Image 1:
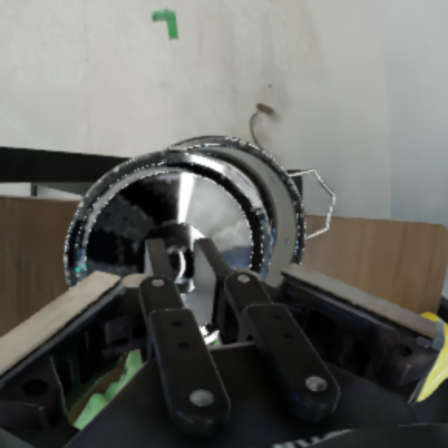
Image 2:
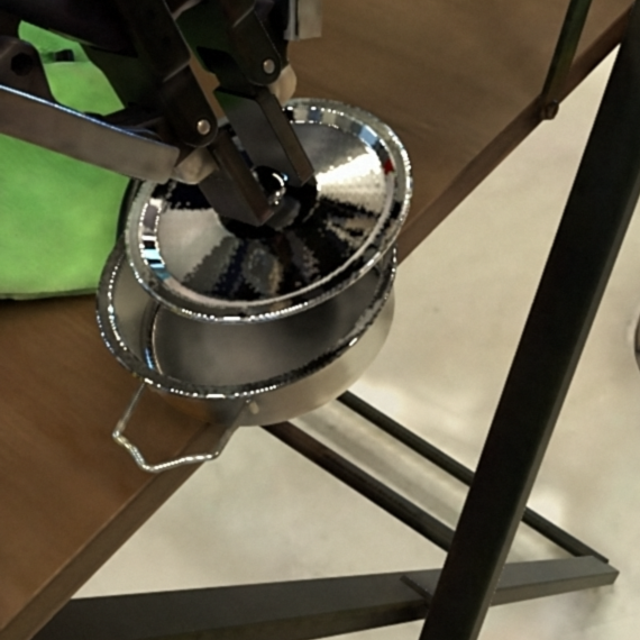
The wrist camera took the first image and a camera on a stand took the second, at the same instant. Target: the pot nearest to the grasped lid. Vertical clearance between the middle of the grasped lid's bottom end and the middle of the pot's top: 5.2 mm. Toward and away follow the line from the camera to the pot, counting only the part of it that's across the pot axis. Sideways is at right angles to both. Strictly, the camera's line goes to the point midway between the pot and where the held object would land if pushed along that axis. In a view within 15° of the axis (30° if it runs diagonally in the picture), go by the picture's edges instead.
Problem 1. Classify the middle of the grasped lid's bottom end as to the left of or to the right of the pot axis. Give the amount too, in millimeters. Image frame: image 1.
left, 21.9 mm
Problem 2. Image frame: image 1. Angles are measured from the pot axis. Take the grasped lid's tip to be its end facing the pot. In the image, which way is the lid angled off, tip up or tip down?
Tip up
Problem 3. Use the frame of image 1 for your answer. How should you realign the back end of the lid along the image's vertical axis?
Tilt it up
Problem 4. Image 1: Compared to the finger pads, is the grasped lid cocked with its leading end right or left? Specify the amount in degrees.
left, 2°
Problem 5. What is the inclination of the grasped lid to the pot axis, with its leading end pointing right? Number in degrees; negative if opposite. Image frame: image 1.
-3
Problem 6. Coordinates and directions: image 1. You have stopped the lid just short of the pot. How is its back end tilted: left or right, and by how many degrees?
Right, 3°
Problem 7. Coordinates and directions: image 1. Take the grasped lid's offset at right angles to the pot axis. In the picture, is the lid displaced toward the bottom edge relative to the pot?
Yes
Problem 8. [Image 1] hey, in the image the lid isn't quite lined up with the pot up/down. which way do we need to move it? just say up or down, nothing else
up
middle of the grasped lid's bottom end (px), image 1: (172, 258)
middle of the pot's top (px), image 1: (215, 239)
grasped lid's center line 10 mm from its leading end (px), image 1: (177, 264)
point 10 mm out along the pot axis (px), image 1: (221, 244)
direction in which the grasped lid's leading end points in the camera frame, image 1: [-0.09, -0.18, 0.98]
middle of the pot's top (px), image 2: (248, 268)
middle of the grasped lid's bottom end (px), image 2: (271, 206)
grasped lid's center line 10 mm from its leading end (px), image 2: (262, 187)
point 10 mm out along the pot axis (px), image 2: (239, 249)
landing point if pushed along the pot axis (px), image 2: (275, 216)
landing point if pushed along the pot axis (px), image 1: (170, 255)
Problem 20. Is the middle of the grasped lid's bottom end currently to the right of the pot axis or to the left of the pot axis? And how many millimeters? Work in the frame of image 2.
right, 14.8 mm
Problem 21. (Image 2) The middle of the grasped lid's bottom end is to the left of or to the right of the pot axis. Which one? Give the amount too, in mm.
right, 14.8 mm
